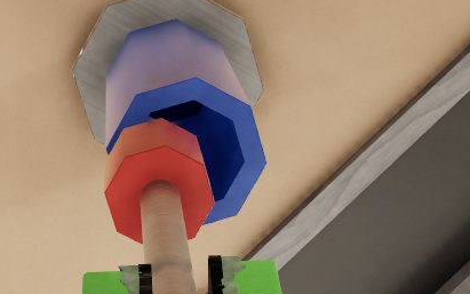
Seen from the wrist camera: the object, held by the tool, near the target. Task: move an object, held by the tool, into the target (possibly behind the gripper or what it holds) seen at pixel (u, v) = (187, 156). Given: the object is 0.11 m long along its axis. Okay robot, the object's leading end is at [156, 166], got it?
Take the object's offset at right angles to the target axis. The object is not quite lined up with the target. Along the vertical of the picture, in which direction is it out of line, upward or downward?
Upward
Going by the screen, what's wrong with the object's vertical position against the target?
It's high
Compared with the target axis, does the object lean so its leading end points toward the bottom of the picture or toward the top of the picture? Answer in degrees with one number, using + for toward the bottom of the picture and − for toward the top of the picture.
-0.5
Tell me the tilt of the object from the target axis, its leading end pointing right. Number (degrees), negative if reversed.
0.3
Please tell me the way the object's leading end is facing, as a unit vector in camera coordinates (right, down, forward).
[-0.14, -0.25, 0.96]
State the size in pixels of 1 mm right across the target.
5.0
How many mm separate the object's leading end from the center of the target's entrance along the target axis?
Unclear when looking along the axis: about 6 to 33 mm. A look from the side would settle it.
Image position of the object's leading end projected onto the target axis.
[190, 170]
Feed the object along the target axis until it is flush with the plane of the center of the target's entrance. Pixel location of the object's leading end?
[154, 152]
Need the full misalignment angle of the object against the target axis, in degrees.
0.5
